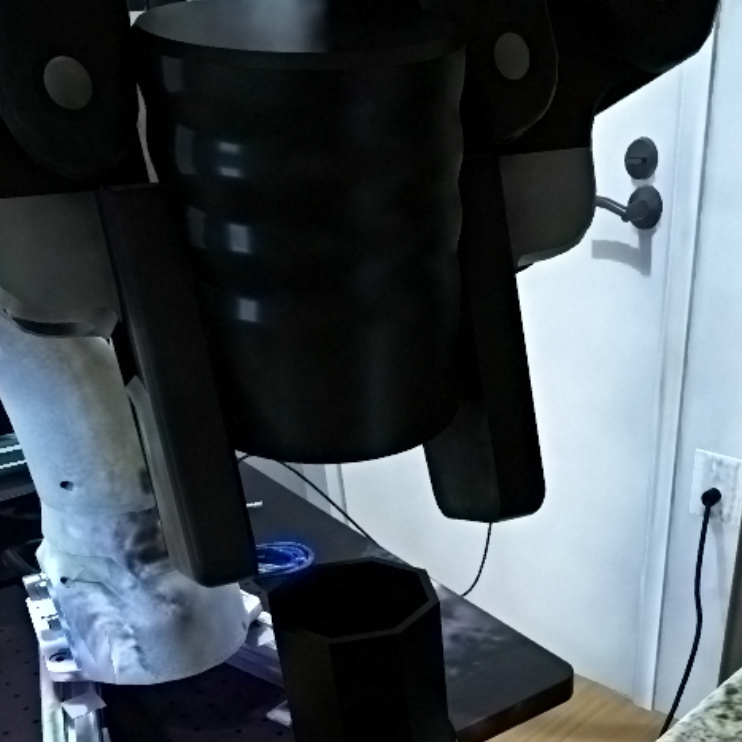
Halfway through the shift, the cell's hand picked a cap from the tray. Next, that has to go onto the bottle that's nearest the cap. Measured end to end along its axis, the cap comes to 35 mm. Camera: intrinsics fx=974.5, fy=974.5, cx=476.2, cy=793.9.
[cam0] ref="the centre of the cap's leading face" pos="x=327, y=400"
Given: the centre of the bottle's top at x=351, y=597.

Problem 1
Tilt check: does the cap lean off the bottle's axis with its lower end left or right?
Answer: left

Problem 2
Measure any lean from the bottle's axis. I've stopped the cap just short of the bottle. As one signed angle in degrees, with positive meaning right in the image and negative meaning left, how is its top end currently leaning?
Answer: 3°

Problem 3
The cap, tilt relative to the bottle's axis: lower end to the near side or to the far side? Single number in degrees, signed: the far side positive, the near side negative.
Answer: 7

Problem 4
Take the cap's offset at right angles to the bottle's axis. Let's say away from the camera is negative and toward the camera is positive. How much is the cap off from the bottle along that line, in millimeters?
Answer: +7.9 mm

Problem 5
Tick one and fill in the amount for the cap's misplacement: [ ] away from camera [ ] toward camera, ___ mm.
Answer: Toward camera, 7.9 mm

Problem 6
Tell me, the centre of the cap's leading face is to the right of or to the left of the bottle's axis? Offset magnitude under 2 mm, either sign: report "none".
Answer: none
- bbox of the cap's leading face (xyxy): [194, 347, 457, 464]
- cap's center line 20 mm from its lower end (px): x=312, y=209
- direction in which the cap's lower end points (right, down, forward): [-0.03, 0.69, 0.72]
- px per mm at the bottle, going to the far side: 3.4
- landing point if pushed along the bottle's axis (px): x=358, y=624
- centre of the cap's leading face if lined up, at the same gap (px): x=321, y=379
